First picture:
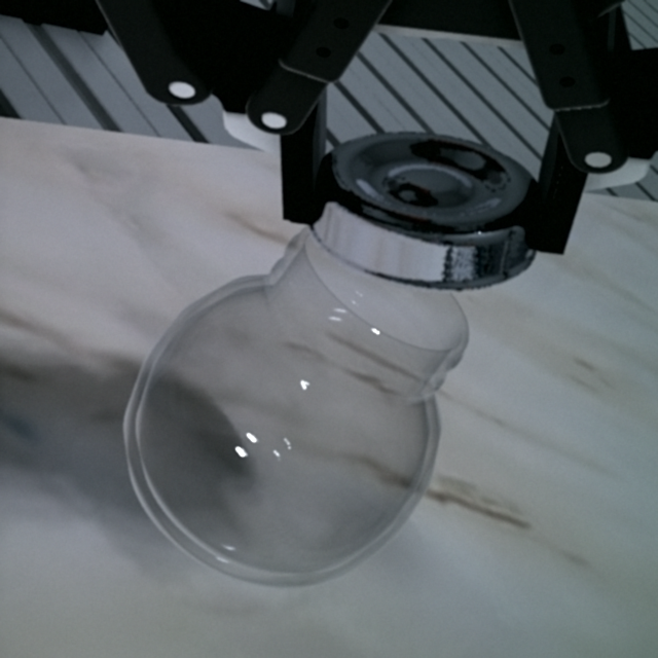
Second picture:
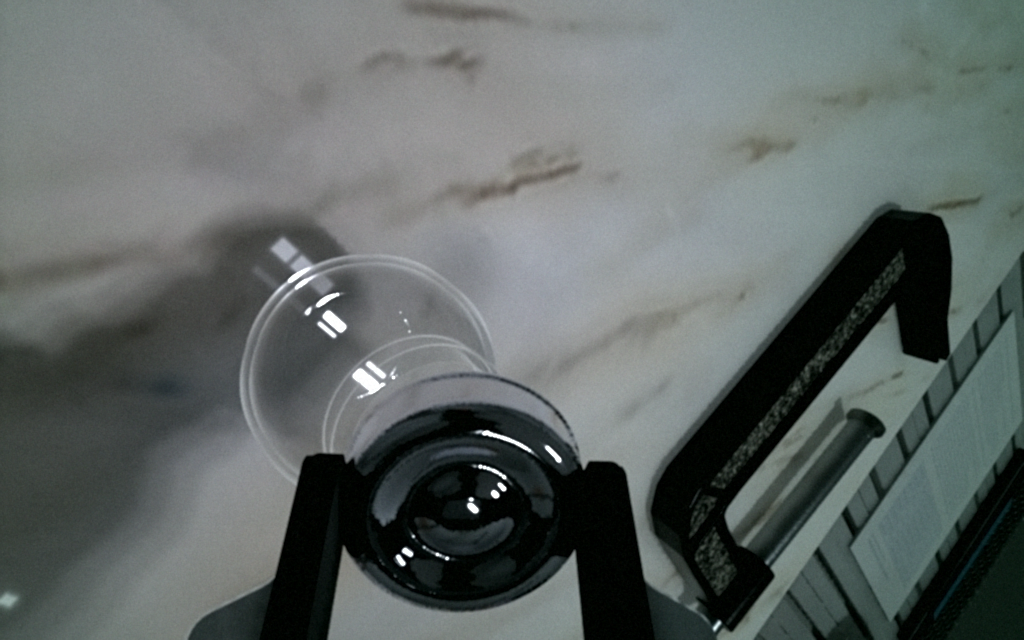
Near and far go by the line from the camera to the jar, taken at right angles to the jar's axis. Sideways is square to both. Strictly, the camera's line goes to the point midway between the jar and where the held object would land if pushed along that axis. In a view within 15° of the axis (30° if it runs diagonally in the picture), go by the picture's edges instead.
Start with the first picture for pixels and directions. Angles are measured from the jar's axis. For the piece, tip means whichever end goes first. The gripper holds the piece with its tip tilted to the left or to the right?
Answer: The tip is tilted to the right.
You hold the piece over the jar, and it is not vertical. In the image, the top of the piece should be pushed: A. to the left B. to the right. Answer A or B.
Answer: B
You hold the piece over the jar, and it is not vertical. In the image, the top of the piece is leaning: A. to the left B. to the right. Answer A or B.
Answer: A
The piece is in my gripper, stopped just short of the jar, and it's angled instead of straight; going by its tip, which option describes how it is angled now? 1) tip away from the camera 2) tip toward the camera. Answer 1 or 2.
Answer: 1
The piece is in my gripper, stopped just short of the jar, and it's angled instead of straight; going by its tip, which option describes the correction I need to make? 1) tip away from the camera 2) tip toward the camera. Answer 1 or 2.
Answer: 2
